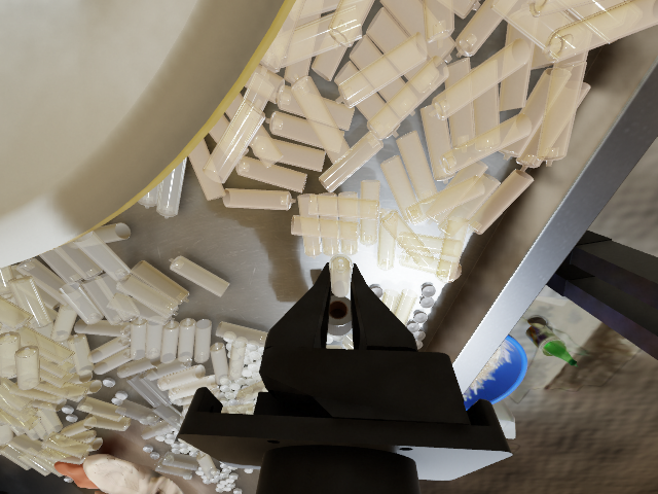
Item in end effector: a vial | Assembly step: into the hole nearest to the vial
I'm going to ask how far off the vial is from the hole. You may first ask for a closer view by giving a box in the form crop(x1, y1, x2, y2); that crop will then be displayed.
crop(260, 220, 370, 330)
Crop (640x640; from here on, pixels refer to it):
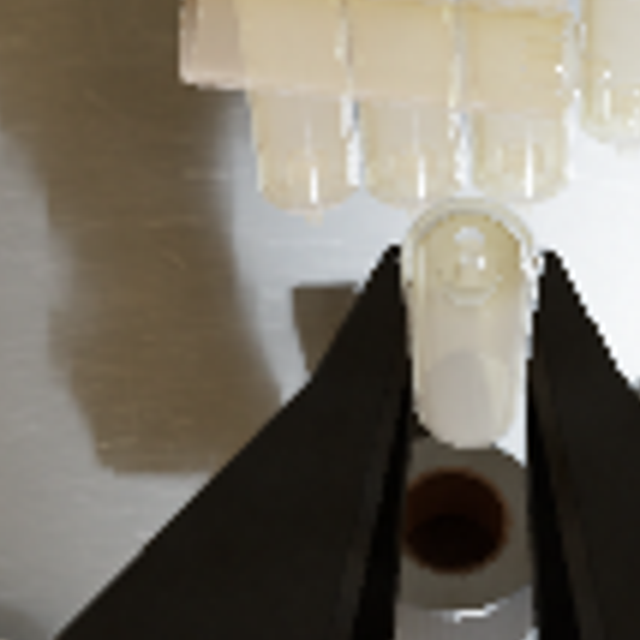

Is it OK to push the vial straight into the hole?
No. Swing the vial's back end 16° further from the camera, pivoting on its leading end. Move the vial 1.7 mm to the left and 6.7 mm nearer to the camera. Then push it straight in.

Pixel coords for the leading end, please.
x=468, y=395

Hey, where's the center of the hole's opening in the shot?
x=452, y=519

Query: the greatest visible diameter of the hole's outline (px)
107

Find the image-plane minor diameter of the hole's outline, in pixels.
96

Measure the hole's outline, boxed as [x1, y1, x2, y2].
[398, 472, 505, 569]

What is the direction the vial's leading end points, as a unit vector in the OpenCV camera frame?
[0.04, 0.44, 0.90]

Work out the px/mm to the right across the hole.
7.0

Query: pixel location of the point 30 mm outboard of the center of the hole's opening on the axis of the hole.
x=454, y=407

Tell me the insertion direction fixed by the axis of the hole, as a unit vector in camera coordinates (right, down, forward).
[0.02, 0.67, 0.75]

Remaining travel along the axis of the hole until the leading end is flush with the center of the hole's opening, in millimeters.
22.3 mm

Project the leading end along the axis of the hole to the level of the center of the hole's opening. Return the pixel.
x=465, y=477
